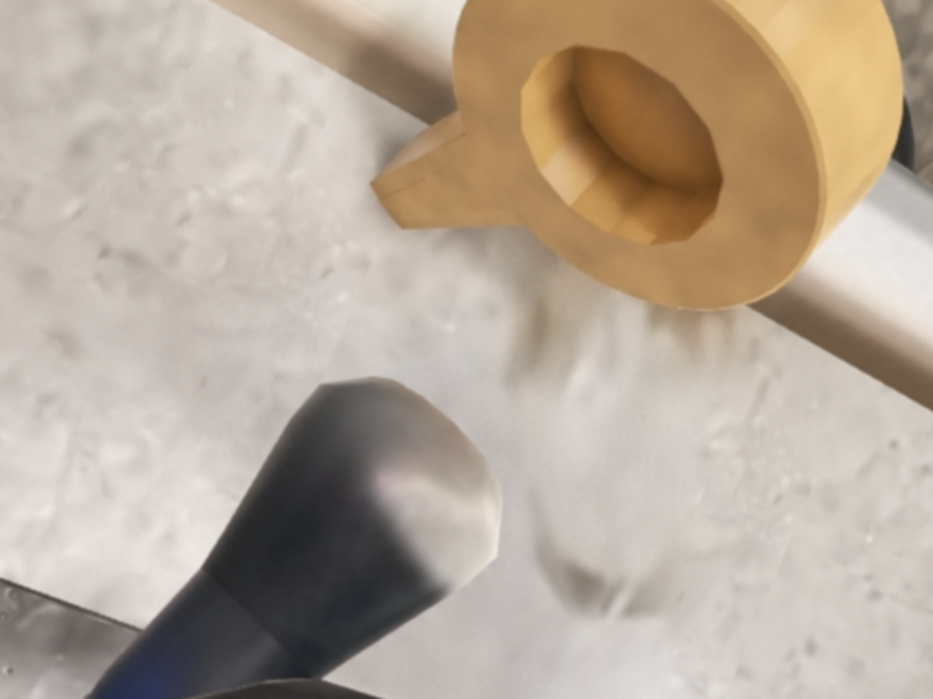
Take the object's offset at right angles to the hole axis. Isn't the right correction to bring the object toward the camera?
No
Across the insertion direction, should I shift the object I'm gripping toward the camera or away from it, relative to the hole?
I should shift it away from the camera.
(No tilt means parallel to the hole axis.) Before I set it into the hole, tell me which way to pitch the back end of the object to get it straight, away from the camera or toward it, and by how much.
Toward the camera by 2°
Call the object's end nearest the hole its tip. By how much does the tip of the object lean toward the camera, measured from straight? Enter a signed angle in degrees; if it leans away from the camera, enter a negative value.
2°
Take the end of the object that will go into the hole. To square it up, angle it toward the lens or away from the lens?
Away from the lens
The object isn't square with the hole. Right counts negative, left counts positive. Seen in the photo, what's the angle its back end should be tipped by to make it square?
-2°
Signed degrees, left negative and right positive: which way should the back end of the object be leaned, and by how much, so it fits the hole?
+2°
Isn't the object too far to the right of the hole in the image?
Yes
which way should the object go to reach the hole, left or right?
left
